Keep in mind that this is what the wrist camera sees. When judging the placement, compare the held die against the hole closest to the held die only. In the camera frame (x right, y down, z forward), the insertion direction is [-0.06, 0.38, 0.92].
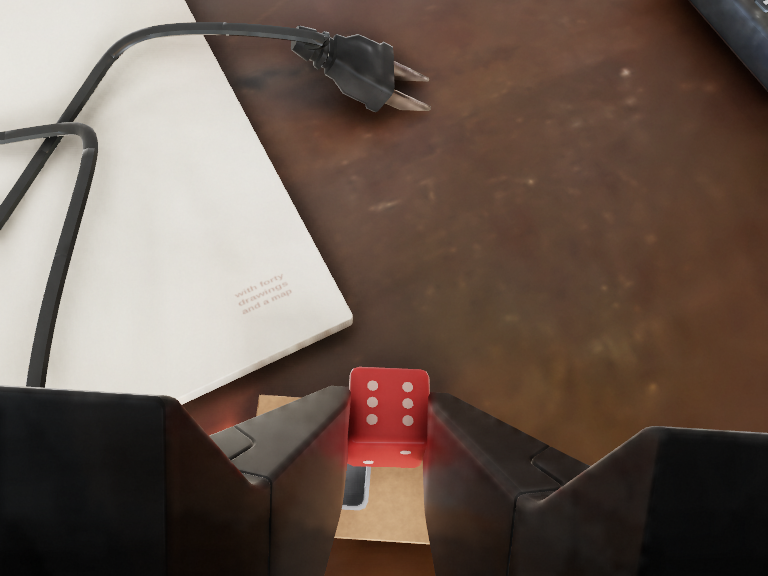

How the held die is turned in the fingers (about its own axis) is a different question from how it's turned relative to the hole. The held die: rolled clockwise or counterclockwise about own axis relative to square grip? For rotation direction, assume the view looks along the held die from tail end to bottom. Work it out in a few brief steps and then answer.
Across its bottom, its midline runs from (346, 430) to (420, 433)
Square in the fingers, that would run from (346, 428) to (420, 434)
So it's rolled about 2° counterclockwise
=> counterclockwise
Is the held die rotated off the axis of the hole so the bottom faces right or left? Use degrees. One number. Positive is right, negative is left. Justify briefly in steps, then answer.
Bottom at (384, 431)
10 mm back along its center line: (388, 411)
If it were straight, that would be at (387, 422)
The difference has a component of 0.7 px right
At about 5.74 px/mm, that's 0.7 / 5.74 = 0.1 mm
Its tail end leans asin(0.1 / 10) = 1° that way, so its bottom points left
=> -1
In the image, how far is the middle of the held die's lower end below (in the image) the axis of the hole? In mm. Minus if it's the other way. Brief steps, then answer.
Bottom at (384, 431), hole at (330, 464)
Gap along the axis ≈ 24.8 mm
Pushed straight in, it lands at (377, 448)
Its miss has a component of 16.4 px toward the top of the picture
Scale that way ≈ 4.58 px/mm
Offset = 16.4 / 4.58 = 3.6 mm
=> -3.6
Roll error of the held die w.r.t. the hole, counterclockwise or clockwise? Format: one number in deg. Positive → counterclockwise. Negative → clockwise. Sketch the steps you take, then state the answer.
Across its bottom, its midline runs from (346, 430) to (420, 433)
Matched to the hole, that would run from (346, 429) to (420, 434)
So it's rolled about 2° counterclockwise
=> 2
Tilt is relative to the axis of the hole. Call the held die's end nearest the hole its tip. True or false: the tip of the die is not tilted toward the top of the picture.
True
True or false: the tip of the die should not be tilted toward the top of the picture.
False
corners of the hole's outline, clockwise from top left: (297, 424), (369, 429), (364, 507), (288, 501)
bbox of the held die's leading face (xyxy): [345, 395, 421, 470]
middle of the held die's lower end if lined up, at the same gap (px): (327, 450)
